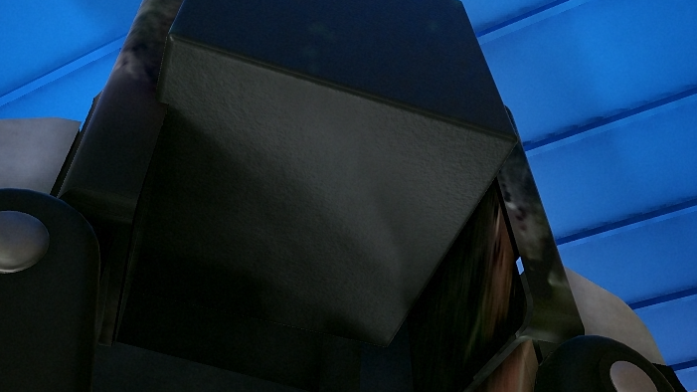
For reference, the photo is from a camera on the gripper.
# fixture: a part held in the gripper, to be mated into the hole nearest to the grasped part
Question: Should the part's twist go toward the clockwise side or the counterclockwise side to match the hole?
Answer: clockwise
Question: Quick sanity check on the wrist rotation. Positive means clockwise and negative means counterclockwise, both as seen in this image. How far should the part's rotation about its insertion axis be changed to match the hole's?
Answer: 3.3°
